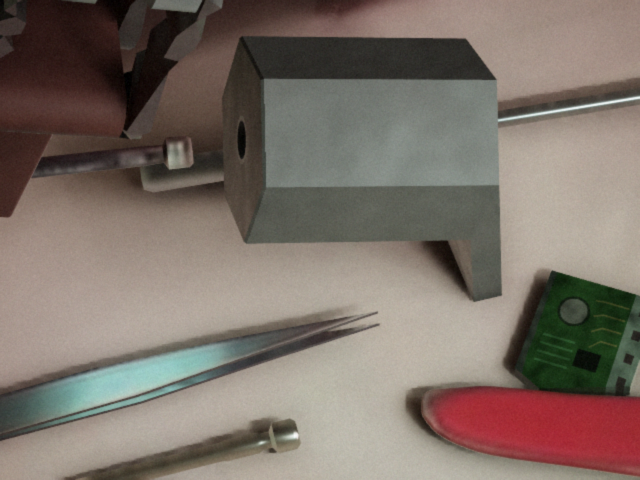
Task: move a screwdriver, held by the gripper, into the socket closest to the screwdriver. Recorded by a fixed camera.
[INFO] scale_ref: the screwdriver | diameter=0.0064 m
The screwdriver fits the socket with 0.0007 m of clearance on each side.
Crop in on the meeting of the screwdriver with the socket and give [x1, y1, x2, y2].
[20, 40, 330, 350]
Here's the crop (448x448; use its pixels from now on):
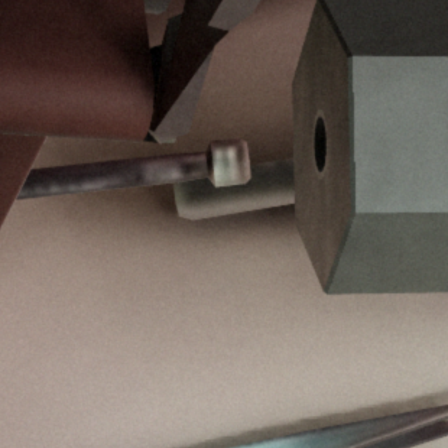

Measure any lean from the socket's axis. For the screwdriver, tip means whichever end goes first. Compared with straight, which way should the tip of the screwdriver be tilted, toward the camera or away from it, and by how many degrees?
Away from the camera, 9°

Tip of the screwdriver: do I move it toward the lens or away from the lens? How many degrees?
Away from the lens, 9°

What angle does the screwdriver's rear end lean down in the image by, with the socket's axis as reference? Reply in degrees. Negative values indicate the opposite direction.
6

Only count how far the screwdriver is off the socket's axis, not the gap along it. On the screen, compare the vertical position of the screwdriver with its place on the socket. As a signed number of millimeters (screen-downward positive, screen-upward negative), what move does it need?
-2.1 mm

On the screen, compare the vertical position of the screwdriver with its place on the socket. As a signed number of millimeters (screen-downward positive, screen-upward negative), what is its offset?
+2.1 mm

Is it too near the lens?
Yes

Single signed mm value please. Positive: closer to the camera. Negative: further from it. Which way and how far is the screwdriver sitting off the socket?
1.5

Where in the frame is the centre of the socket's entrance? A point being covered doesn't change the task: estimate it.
(320, 144)

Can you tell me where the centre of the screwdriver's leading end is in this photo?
(248, 160)

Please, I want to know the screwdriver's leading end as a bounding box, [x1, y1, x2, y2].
[245, 137, 251, 182]

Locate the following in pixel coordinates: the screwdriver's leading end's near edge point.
(249, 160)

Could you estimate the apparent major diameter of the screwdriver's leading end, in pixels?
46 px

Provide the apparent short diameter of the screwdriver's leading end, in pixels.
1 px

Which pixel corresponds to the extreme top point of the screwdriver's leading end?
(246, 136)

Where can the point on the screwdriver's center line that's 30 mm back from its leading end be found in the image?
(30, 183)

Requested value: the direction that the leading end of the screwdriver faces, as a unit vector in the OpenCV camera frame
[0.99, -0.11, 0.09]

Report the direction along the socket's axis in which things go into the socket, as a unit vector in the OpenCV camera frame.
[0.97, -0.02, 0.26]

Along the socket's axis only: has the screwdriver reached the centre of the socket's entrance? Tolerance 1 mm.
no

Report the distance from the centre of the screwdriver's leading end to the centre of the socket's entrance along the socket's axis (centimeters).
1.05 cm

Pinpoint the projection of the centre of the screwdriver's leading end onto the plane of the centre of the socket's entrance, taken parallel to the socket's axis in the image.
(322, 159)
